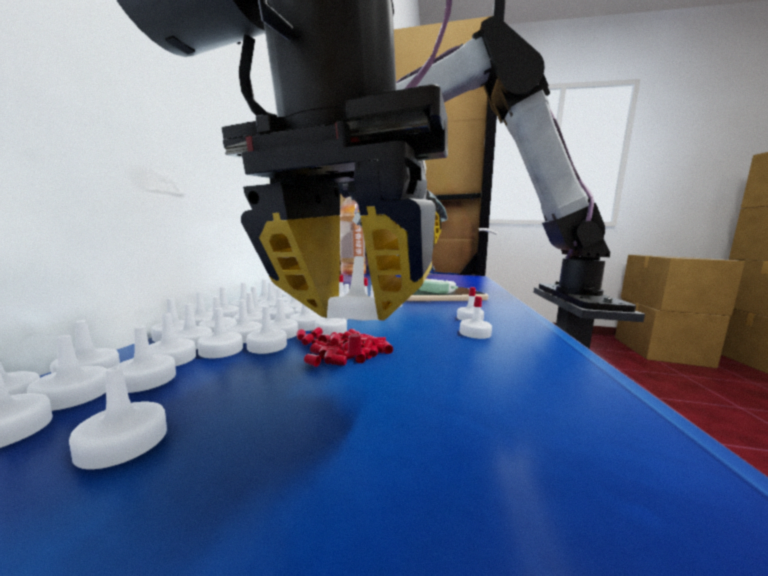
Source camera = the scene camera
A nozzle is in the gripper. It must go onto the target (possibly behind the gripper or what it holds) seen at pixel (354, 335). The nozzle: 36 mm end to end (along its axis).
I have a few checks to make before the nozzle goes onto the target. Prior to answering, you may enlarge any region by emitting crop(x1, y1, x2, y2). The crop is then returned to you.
crop(300, 270, 400, 370)
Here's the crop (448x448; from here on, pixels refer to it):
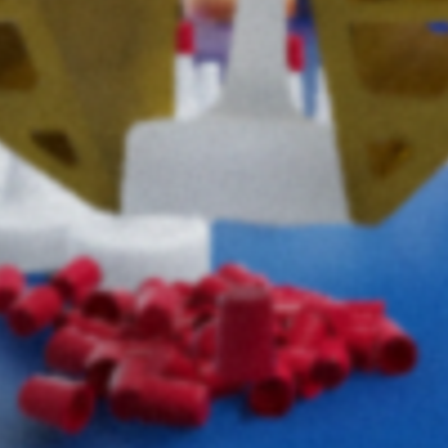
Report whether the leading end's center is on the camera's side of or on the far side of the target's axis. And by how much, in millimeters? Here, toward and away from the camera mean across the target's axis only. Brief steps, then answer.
Leading end at (249, 218), target at (246, 293)
Gap along the axis ≈ 10.6 mm
Pushed straight on, it lands at (248, 298)
Its miss has a component of 5.1 px towards the camera
Scale that way ≈ 2.59 px/mm
Offset = 5.1 / 2.59 = 2.0 mm
=> camera's side, 2.0 mm
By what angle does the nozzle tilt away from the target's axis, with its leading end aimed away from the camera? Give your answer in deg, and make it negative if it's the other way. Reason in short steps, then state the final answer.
If it were straight, the nozzle would be seen about 74° from end-on
It's seen about 89° from end-on
Its rear end leans 89 - 74 = 15° away from the camera, so its leading end points towards the camera
=> -15
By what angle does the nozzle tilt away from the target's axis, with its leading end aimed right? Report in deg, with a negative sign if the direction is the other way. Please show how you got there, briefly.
Leading end at (249, 218)
20 mm back along its center line: (258, 62)
If it were straight, that would be at (252, 63)
The difference has a component of 5.8 px right
At about 7.92 px/mm, that's 5.8 / 7.92 = 0.7 mm
Its rear end leans asin(0.7 / 20) = 2° that way, so its leading end points left
=> -2
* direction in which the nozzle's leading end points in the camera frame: [-0.05, 0.99, -0.09]
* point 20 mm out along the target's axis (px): (248, 143)
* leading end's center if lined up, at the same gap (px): (247, 214)
